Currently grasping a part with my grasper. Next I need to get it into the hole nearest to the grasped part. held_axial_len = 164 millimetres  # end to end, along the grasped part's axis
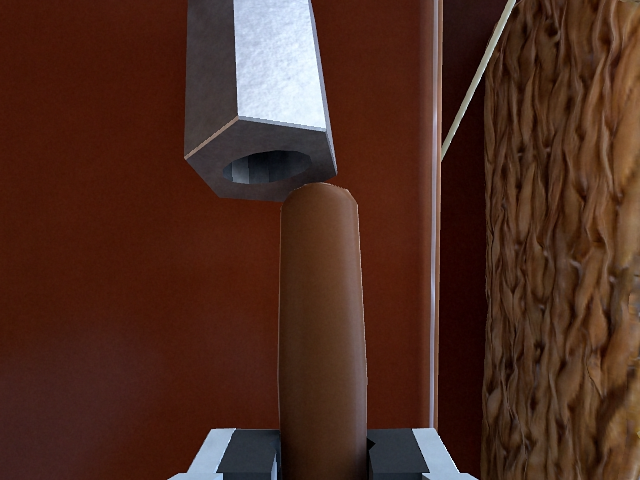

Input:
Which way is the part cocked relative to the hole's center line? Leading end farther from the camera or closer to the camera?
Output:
closer
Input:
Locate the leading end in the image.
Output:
(318, 188)
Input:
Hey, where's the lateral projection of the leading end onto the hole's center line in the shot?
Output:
(267, 182)
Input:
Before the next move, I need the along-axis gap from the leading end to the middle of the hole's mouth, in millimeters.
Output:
3.4
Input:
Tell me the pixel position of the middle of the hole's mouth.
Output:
(266, 168)
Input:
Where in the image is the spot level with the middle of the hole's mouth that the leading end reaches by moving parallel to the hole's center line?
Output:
(316, 175)
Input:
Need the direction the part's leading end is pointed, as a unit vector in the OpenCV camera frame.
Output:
[-0.02, -0.99, 0.12]
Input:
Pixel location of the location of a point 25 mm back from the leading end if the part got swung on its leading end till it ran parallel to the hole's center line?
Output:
(332, 302)
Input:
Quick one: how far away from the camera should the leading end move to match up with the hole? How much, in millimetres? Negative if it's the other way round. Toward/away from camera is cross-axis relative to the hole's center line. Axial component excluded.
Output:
-4.5
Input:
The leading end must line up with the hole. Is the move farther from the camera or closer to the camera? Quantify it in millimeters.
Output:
4.5 mm closer
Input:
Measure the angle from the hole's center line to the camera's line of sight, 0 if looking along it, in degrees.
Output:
57
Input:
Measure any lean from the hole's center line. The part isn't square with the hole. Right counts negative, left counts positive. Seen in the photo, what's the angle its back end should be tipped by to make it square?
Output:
-5°
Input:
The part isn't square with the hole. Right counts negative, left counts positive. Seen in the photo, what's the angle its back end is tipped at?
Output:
5°
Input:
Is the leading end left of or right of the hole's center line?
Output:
right
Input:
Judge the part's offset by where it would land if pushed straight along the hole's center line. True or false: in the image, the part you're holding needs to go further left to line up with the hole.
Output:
True
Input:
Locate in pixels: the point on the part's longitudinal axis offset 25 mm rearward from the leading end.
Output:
(320, 306)
